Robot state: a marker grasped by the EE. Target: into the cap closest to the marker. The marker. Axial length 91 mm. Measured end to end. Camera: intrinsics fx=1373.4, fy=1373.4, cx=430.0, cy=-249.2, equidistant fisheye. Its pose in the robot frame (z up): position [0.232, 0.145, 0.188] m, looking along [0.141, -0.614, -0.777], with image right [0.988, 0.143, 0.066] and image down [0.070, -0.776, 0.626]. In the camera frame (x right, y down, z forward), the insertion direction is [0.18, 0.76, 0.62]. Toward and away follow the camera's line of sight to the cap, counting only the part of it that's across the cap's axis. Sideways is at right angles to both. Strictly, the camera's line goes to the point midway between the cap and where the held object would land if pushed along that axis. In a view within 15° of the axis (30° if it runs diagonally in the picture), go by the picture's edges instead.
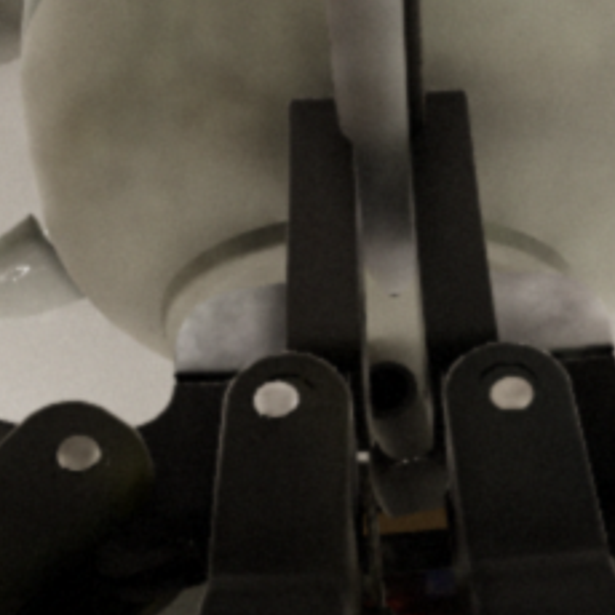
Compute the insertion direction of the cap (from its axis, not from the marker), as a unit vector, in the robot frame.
[0.32, -0.95, 0.01]
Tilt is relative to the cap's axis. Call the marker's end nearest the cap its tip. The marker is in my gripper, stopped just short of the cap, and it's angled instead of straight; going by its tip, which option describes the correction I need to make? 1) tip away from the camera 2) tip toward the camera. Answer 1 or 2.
2
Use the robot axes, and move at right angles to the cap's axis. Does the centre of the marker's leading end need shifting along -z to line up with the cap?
no
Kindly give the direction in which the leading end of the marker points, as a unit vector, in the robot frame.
[0.16, -0.99, -0.01]
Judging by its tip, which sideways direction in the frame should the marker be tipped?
Right
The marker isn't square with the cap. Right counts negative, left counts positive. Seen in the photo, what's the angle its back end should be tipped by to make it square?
9°
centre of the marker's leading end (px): (394, 295)
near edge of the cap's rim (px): (393, 408)
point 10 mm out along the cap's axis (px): (370, 362)
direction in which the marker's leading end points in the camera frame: [0.01, 0.77, 0.63]
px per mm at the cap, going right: 6.5
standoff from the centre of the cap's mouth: 26.7 mm
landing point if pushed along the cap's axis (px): (428, 374)
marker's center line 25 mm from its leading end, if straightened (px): (354, 203)
